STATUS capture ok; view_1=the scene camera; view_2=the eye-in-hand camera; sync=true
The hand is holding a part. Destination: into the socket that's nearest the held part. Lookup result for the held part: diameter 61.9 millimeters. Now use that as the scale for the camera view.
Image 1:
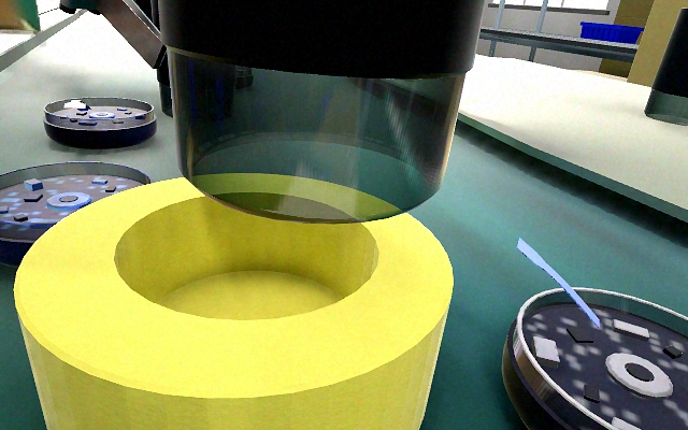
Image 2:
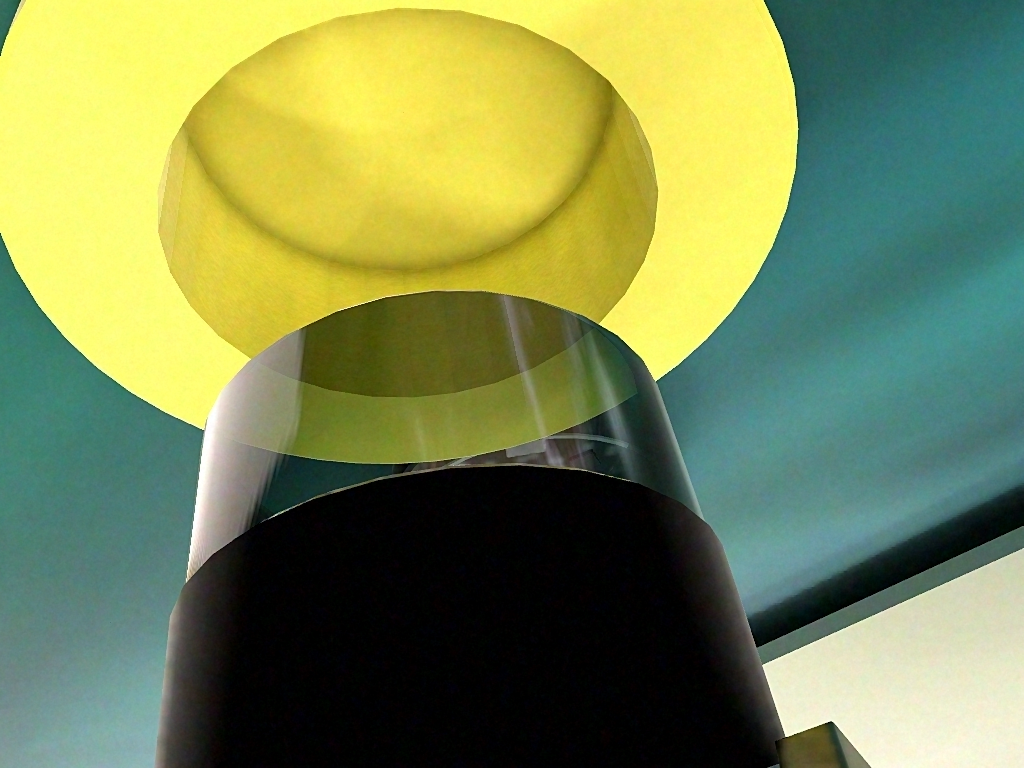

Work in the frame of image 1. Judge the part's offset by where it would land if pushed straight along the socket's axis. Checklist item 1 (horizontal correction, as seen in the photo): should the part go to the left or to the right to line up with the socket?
Left
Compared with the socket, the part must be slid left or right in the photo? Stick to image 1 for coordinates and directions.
Left
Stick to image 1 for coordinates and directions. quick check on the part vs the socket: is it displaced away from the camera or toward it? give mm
toward the camera, 6.7 mm
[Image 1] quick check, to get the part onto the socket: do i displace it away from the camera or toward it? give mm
away from the camera, 6.7 mm
